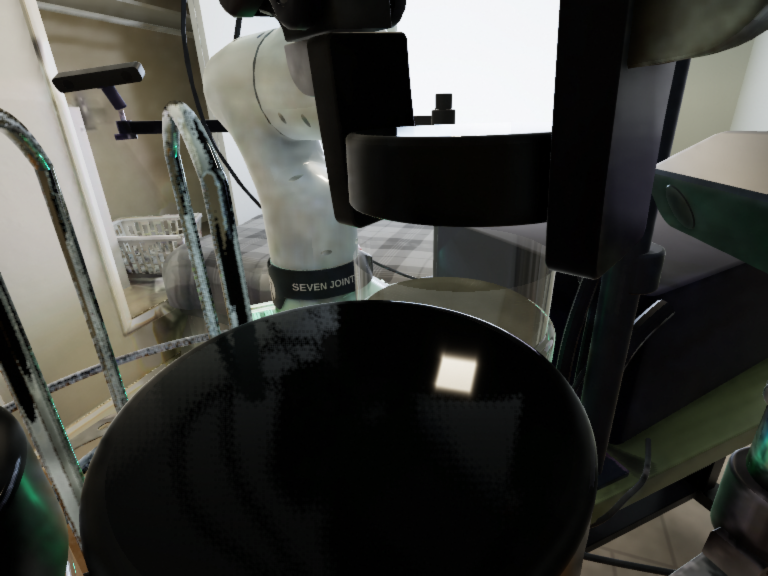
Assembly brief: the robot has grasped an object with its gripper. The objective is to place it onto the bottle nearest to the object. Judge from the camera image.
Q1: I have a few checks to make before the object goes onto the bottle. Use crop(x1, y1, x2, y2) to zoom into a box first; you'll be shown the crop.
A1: crop(320, 120, 730, 530)
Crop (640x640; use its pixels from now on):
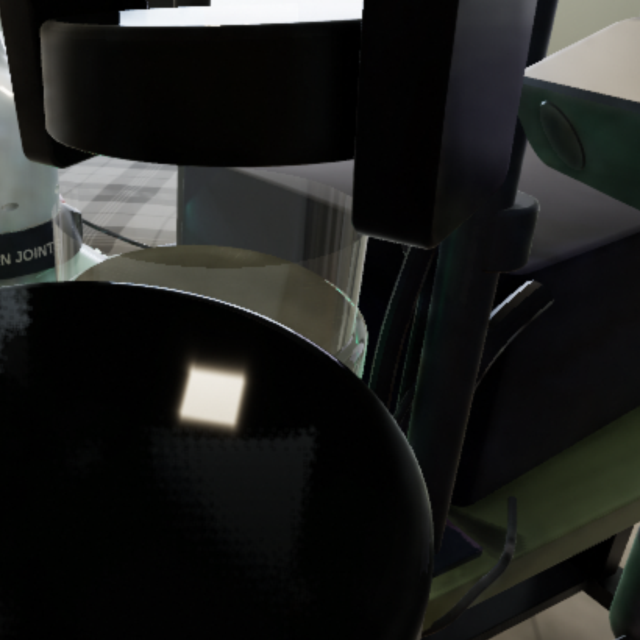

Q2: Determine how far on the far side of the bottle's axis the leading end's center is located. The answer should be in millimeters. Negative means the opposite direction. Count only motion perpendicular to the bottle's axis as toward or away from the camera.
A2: 0

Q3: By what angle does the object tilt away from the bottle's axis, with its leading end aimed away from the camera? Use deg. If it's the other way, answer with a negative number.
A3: 0

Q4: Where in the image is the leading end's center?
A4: (229, 120)

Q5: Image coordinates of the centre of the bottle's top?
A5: (201, 293)

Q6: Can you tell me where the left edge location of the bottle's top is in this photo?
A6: (68, 287)

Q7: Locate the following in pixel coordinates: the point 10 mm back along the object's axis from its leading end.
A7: (232, 34)

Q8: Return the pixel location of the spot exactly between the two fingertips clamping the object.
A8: (228, 183)

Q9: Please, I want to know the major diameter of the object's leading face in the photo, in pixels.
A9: 386

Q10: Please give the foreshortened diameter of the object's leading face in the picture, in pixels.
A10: 77

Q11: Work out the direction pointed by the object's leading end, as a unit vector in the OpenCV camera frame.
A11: [0.04, 0.92, 0.40]

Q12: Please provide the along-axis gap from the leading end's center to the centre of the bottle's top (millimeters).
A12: 24

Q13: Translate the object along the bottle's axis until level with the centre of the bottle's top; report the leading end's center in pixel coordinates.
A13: (221, 295)

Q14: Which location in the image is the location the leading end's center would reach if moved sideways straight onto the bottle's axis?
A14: (206, 119)

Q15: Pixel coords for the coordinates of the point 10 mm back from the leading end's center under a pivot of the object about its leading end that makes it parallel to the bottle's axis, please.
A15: (233, 34)
